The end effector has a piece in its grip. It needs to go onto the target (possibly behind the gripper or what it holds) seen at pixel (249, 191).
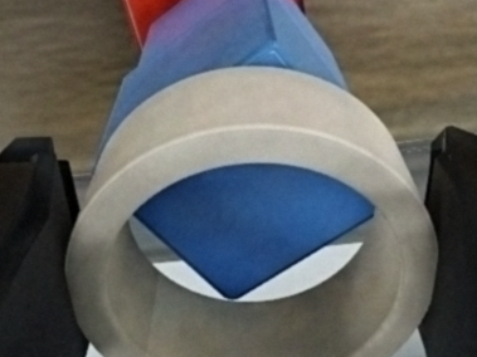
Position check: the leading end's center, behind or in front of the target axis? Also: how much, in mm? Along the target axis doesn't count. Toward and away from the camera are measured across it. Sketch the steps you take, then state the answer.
Leading end at [253, 208], target at [249, 191]
Gap along the axis ≈ 0.9 mm
Pushed straight on, it lands at [252, 204]
Its miss has a component of 13.9 px away from the viewer
Scale that way ≈ 6.24 px/mm
Offset = 13.9 / 6.24 = 2.2 mm
Answer: Behind, 2.2 mm
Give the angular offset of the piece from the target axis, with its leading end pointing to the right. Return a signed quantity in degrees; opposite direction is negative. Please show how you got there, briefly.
Leading end at [253, 208]
10 mm back along its center line: [255, 258]
If it were straight, that would be at [256, 258]
The difference has a component of 1.7 px to the left
At about 8.57 px/mm, that's 1.7 / 8.57 = 0.2 mm
Its rear end leans asin(0.2 / 10) = 1° that way, so its leading end points to the right
Answer: 1
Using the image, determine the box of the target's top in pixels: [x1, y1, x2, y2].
[82, 38, 402, 308]
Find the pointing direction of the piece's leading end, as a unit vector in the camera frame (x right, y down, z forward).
[-0.08, -0.50, 0.86]
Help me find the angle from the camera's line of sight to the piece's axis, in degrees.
36°
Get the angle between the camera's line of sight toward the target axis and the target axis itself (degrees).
34°
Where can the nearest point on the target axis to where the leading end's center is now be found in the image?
[249, 195]
